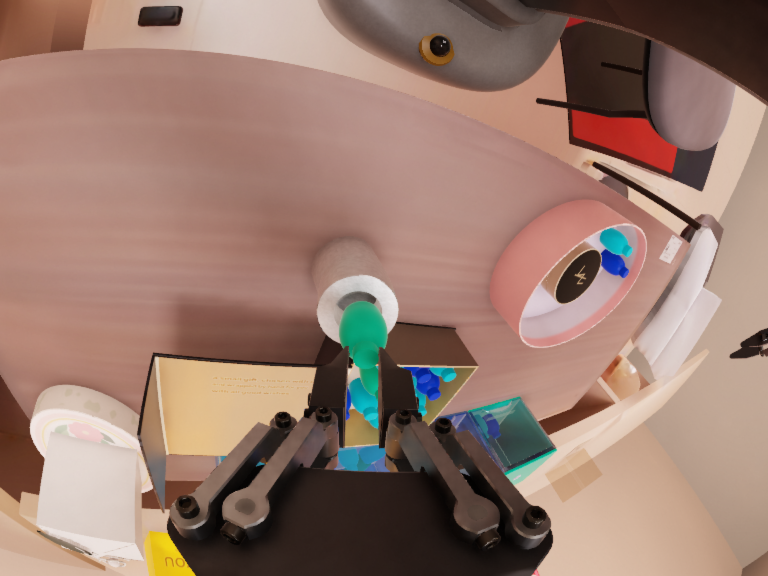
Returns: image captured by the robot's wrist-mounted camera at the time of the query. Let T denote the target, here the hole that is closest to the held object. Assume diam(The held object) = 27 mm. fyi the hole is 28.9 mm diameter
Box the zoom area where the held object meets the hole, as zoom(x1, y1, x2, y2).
zoom(320, 280, 430, 390)
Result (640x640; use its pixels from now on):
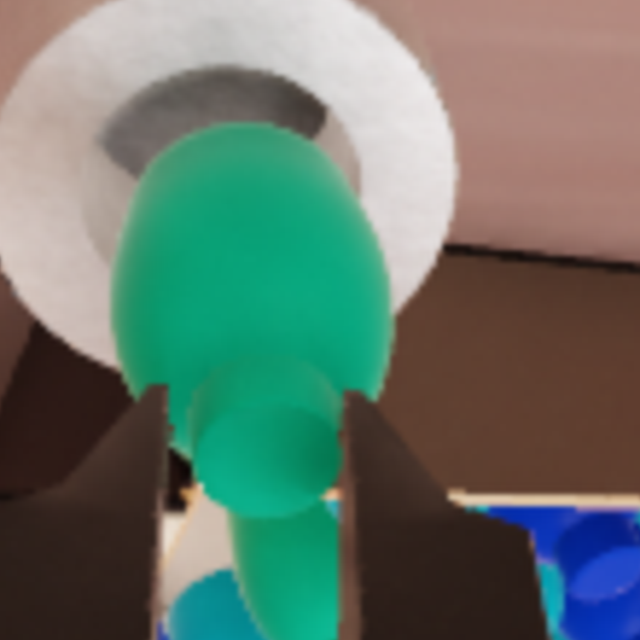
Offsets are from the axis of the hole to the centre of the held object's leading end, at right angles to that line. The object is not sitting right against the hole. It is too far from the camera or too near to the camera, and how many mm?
Too far from the camera, by 2.9 mm.
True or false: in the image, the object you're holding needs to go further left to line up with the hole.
True
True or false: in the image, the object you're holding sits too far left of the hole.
False
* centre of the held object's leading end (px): [241, 216]
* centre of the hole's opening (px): [221, 193]
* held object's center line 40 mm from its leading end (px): [268, 456]
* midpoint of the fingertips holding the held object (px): [262, 407]
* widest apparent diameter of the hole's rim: 284 px
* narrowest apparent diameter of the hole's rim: 244 px
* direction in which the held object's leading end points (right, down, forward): [-0.11, -0.44, 0.89]
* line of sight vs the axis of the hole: 30°
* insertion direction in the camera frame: [-0.13, -0.43, 0.89]
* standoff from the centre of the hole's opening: 0.2 mm
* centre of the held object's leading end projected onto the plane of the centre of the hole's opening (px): [240, 215]
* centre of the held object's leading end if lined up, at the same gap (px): [221, 194]
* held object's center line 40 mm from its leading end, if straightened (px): [275, 454]
